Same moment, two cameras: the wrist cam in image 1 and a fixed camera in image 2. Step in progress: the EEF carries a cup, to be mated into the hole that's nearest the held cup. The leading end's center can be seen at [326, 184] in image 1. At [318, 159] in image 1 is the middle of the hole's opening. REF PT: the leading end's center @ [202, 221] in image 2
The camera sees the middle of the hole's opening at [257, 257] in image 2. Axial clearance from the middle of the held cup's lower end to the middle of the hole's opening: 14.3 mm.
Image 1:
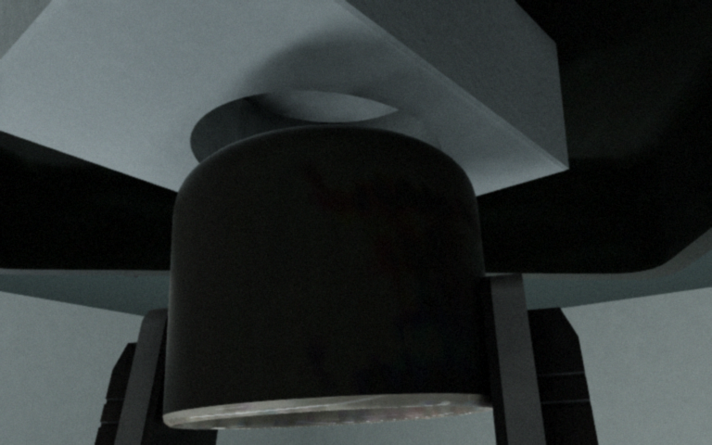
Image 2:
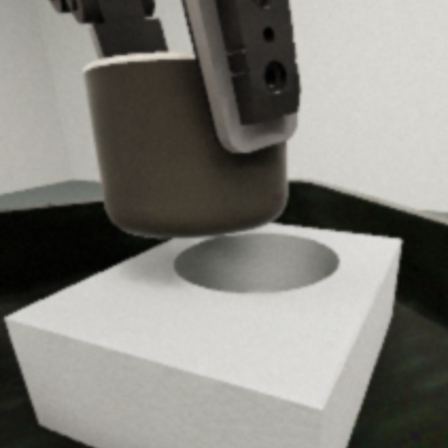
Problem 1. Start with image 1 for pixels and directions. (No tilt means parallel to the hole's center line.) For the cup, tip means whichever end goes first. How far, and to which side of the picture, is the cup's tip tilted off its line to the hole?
5° to the left
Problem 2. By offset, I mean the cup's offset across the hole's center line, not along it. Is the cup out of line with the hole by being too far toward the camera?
Yes
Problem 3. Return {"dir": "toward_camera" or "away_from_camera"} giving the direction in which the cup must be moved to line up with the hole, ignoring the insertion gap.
{"dir": "away_from_camera"}
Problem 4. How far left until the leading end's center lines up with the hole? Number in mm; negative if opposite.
2.1
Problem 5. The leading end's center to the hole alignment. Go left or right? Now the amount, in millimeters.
2.1 mm left
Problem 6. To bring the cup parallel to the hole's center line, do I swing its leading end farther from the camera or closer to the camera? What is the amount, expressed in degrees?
0 deg
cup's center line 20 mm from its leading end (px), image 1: [330, 282]
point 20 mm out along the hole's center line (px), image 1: [313, 240]
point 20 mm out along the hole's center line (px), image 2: [256, 201]
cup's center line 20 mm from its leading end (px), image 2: [195, 158]
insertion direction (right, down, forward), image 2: [0.00, 0.91, 0.42]
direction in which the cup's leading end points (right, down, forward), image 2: [0.03, 0.94, 0.35]
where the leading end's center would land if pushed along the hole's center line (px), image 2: [205, 261]
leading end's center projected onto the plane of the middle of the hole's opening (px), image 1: [329, 121]
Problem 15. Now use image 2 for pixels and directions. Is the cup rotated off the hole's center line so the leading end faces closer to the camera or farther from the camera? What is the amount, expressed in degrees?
4 deg closer
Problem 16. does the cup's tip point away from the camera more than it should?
no
